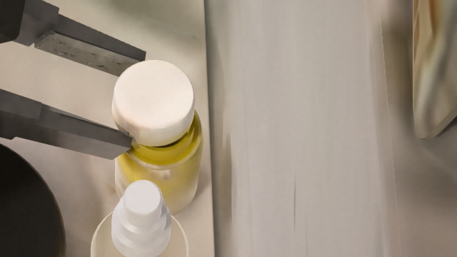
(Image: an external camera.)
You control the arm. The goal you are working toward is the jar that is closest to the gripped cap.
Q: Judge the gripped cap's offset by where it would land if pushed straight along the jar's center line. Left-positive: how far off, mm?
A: 3.4 mm
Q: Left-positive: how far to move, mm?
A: -3.4 mm
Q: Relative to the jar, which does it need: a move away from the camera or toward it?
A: toward
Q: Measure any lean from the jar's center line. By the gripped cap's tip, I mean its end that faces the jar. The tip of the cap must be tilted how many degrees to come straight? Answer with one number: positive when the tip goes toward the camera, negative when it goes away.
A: -6°
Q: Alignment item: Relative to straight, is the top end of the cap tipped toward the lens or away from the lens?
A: The top end is tipped 6° away from the lens.
